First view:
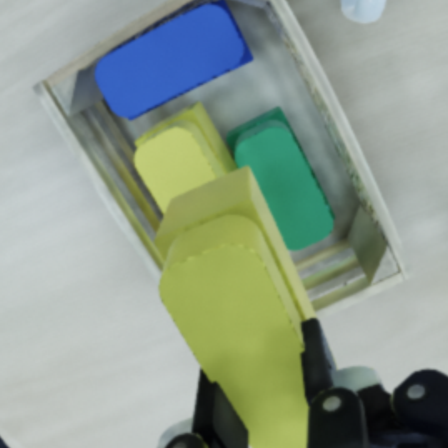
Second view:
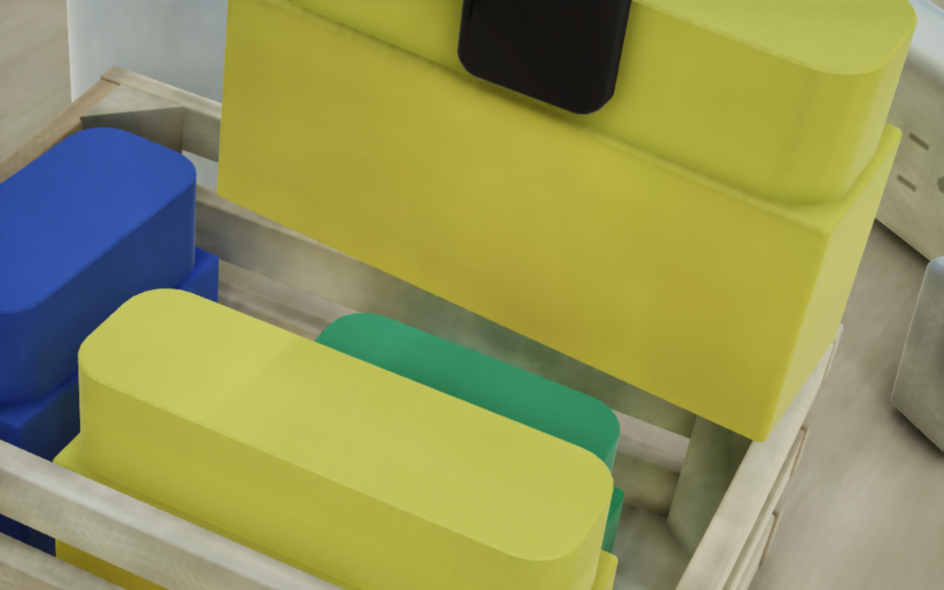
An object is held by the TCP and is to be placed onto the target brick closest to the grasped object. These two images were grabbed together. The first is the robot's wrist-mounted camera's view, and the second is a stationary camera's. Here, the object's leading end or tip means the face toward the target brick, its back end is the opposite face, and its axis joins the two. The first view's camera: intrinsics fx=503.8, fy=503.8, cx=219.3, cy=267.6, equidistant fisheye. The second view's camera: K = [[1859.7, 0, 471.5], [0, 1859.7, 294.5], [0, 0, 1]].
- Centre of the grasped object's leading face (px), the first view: (261, 290)
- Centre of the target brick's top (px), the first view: (285, 191)
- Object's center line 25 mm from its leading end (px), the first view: (263, 325)
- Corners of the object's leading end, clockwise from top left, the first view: (168, 199), (248, 164), (337, 365), (270, 389)
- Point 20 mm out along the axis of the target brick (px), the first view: (288, 204)
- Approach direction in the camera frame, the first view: [0.06, -0.42, 0.90]
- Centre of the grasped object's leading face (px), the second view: (521, 263)
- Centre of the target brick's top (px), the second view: (456, 396)
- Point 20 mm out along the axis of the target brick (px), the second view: (467, 311)
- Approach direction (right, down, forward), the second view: [-0.10, 0.78, 0.61]
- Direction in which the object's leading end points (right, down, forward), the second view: [-0.13, 0.78, 0.61]
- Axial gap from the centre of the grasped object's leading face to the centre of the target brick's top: 51.6 mm
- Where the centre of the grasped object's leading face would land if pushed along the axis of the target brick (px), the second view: (486, 500)
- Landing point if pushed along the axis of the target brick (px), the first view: (259, 240)

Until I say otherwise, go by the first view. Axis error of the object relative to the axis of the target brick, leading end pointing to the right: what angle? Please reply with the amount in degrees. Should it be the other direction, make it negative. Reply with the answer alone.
-1

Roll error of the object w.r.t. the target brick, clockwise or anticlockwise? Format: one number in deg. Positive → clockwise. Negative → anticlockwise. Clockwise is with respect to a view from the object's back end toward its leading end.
4

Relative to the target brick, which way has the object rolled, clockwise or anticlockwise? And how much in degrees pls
4° clockwise

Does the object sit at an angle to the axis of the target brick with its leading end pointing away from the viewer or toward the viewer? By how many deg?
1° toward

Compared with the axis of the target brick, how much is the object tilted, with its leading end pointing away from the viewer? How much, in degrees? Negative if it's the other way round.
-1

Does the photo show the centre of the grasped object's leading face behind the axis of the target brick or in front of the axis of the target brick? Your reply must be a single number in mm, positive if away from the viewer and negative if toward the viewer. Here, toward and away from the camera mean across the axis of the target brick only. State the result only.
22.9

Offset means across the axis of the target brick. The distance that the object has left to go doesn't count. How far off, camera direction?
22.9 mm too far from the camera.
